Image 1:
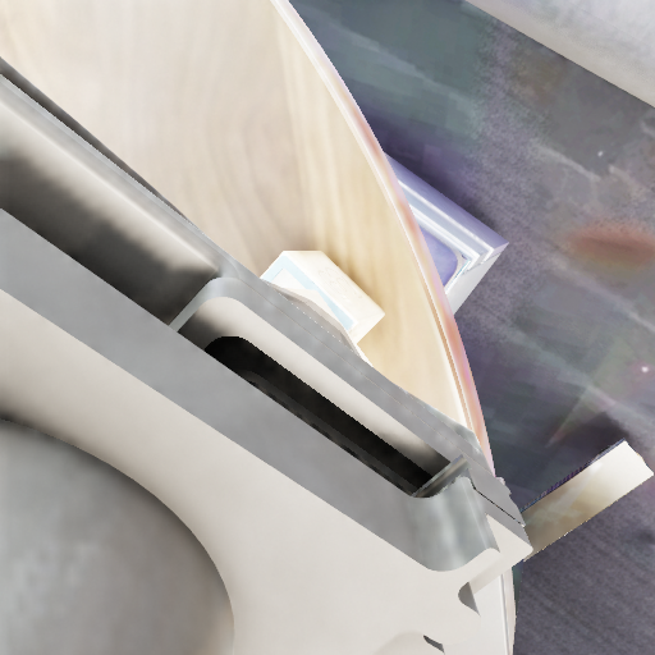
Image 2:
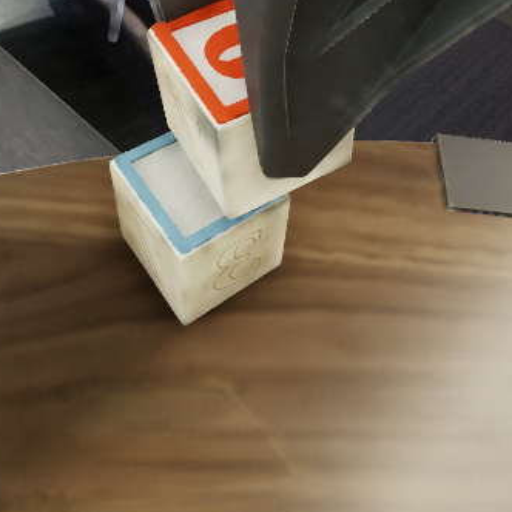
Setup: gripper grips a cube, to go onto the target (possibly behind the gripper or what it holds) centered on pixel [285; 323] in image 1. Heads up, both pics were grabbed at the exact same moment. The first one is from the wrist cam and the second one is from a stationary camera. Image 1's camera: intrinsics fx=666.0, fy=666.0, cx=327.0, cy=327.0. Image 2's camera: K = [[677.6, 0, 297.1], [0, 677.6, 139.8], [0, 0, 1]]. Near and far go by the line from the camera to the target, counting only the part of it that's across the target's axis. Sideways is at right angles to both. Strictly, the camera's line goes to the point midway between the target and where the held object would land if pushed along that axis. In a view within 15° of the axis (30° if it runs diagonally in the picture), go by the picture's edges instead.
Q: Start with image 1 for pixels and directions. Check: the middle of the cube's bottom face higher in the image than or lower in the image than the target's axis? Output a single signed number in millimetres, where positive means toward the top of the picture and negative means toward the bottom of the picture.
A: -13.3
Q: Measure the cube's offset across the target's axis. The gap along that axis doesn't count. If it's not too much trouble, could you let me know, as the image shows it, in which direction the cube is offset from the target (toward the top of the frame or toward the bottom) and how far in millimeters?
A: Toward the bottom of the frame, 13.3 mm
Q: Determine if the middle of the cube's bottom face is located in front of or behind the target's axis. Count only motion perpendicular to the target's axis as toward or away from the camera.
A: In front
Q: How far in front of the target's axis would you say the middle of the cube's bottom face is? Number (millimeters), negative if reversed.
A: +2.6
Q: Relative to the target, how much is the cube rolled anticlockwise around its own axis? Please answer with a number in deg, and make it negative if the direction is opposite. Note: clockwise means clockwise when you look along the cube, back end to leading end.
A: -6
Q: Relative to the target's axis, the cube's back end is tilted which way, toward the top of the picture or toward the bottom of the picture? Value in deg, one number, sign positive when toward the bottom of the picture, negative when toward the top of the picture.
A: -6
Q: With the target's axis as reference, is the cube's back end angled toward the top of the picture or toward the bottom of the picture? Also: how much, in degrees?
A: Up, 6°
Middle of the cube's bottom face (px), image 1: (309, 366)
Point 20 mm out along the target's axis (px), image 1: (253, 335)
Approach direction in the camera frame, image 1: [0.33, -0.16, 0.93]
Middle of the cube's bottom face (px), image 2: (258, 144)
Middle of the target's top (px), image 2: (200, 175)
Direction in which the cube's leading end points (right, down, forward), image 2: [-0.04, 0.64, 0.77]
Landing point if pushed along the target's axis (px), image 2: (256, 155)
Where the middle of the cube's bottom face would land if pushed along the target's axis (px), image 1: (314, 363)
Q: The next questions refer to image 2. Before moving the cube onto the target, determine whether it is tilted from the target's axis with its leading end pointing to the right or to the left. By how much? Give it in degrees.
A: Right, 6°
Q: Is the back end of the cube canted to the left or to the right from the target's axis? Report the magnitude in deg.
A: Left, 6°
